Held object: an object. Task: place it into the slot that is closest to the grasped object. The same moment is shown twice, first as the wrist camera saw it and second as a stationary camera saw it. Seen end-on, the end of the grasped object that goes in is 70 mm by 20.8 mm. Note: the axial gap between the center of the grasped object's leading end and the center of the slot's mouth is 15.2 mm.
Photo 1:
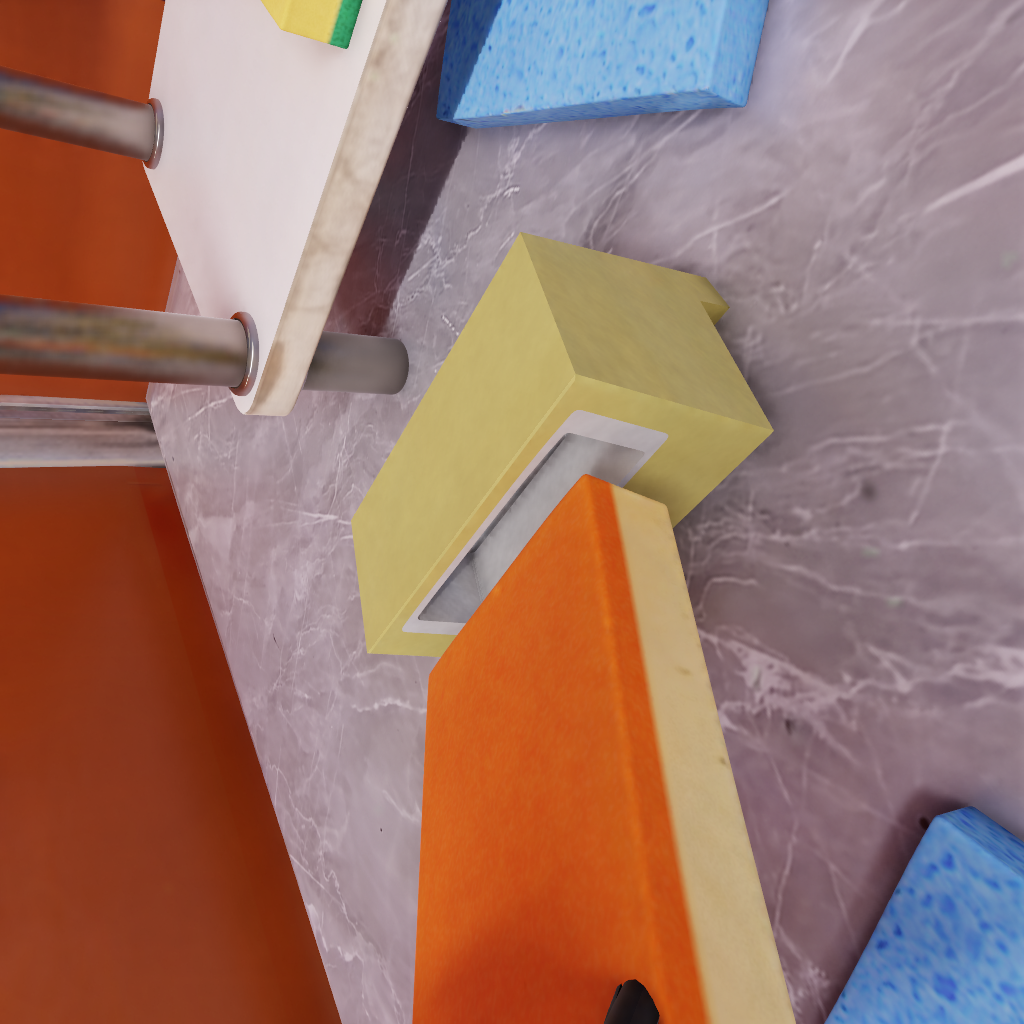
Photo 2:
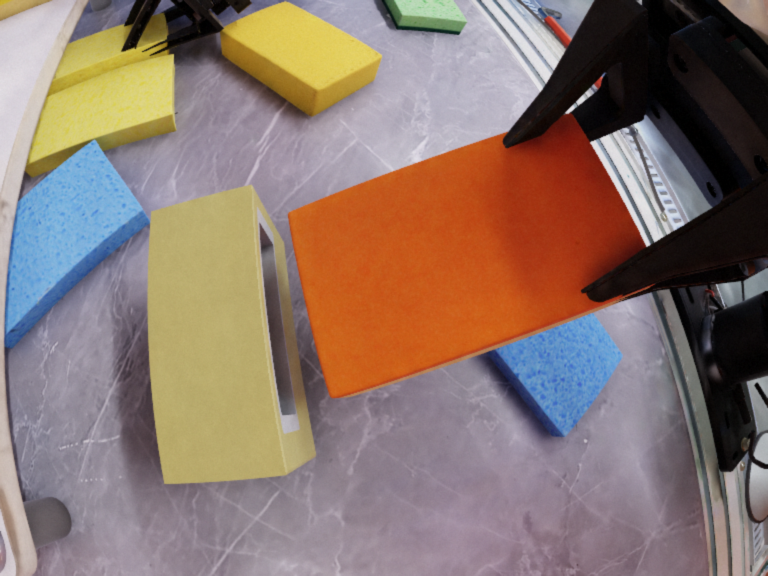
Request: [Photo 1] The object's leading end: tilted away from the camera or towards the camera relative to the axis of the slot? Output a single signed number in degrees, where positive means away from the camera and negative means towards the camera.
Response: 12

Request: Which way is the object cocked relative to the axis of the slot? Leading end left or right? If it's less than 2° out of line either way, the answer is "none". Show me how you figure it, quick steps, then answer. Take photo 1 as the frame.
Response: Leading end at (536, 594)
50 mm back along its center line: (555, 819)
If it were straight, that would be at (602, 831)
The difference has a component of 40.9 px left
At about 5.75 px/mm, that's 40.9 / 5.75 = 7.1 mm
Its tail end leans asin(7.1 / 50) = 8° that way, so its leading end points right
Final answer: right

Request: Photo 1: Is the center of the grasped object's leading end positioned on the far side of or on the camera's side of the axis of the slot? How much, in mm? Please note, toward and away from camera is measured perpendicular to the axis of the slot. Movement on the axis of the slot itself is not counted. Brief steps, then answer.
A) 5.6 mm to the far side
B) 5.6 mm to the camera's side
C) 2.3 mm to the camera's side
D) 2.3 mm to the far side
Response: Photo 1: leading end at (536, 594), slot at (520, 543)
Photo 2: leading end at (313, 304), slot at (275, 318)
Let g be the gap along the axis, d the offset away from photo 1's camera, and s the offset to the right in photo 1
s ≈ 0.4 mm
In photo 1 it looks 11.5 mm out along the axis: 0.84 g + 0.54 d = 11.5
In photo 2 it looks -2.3 mm across the axis (down is positive): 0.92 d - 0.38 s = -2.3
Solving: g = 15.2 mm, d = -2.3 mm
Final answer: C

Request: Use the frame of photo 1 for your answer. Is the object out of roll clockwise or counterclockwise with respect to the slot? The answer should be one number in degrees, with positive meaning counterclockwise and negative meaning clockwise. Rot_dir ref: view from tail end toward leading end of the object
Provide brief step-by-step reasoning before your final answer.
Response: Across its leading end, its midline runs from (494, 580) to (576, 607)
Matched to the slot, that would run from (494, 580) to (576, 607)
So it's rolled about 0°
Final answer: 0
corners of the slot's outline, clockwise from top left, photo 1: (562, 431), (648, 451), (490, 625), (414, 619)
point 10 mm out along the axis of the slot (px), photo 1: (530, 580)
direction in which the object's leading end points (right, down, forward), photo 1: [-0.04, -0.68, 0.73]
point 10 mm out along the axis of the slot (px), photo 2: (301, 313)
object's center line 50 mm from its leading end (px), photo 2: (445, 257)
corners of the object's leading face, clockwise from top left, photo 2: (284, 212), (306, 232), (346, 398), (325, 399)
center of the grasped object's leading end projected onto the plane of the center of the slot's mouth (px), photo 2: (273, 312)
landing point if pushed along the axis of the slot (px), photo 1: (520, 537)
